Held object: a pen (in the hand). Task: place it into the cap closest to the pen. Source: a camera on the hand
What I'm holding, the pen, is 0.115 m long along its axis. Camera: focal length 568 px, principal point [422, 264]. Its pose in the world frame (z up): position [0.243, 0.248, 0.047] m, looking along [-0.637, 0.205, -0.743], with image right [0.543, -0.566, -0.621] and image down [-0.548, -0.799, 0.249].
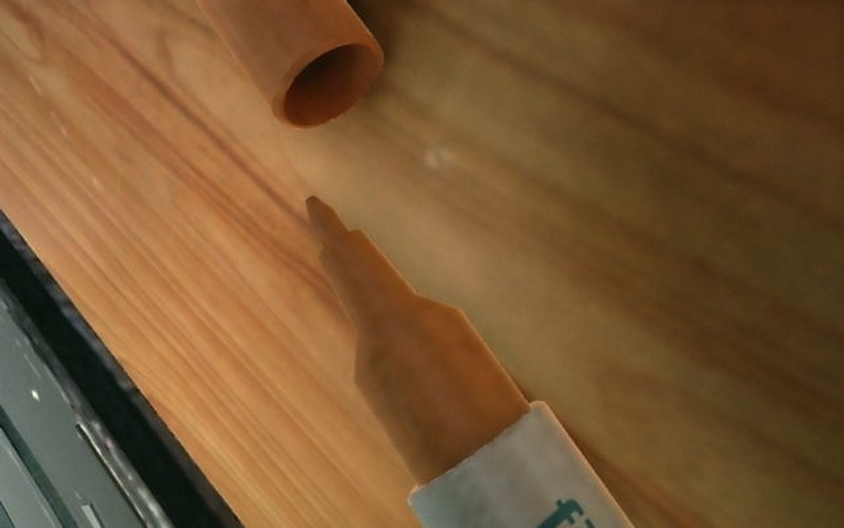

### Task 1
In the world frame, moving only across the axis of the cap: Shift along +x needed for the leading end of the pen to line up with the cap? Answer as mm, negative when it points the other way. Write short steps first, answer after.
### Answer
Move right ≈ 7.5 mm, along [0.75, 0.00, -0.66]
Move farther from the camera ≈ 5.6 mm, along [-0.66, 0.00, -0.75]
x: 7.5 × 0.75 + 5.6 × -0.66 = 1.9 mm
=> 1.9
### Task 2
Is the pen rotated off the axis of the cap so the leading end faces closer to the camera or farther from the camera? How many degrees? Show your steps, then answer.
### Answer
If it were straight, the pen would be seen about 67° from end-on
It's seen about 65° from end-on
Its rear end leans 67 - 65 = 2° closer to the camera, so its leading end points farther from the camera
=> Farther, 2 deg
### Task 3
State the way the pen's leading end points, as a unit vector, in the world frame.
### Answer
[-0.01, 1.00, -0.02]
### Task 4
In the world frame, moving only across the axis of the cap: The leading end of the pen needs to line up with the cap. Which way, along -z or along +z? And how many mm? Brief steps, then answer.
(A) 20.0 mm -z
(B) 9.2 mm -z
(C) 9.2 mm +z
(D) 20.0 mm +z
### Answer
Move right ≈ 7.5 mm, along [0.75, 0.00, -0.66]
Move farther from the camera ≈ 5.6 mm, along [-0.66, 0.00, -0.75]
z: 7.5 × -0.66 + 5.6 × -0.75 = -9.2 mm
=> B
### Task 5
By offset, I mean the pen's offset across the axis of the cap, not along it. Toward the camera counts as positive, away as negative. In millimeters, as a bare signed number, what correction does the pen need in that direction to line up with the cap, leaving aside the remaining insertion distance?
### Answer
-5.6
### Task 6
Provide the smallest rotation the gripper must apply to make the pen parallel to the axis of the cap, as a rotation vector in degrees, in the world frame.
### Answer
[1, 0, -1]
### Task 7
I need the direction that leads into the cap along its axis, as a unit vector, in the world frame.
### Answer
[0.00, 1.00, 0.00]
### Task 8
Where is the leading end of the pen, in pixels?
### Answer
[310, 199]
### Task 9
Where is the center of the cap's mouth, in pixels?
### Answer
[332, 87]
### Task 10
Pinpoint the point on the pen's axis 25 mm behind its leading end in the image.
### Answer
[482, 457]
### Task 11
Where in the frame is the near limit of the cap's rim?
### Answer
[316, 57]
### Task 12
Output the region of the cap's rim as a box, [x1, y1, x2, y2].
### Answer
[282, 43, 378, 125]
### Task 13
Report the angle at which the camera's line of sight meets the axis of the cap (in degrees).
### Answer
59 deg
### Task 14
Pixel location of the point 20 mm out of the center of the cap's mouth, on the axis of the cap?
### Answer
[449, 248]
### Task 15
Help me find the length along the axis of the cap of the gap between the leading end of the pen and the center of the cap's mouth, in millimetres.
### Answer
10.8 mm
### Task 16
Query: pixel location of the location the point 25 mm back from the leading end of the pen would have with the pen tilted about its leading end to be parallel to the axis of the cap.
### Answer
[483, 455]
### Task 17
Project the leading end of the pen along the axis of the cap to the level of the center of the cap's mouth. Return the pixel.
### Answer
[246, 105]
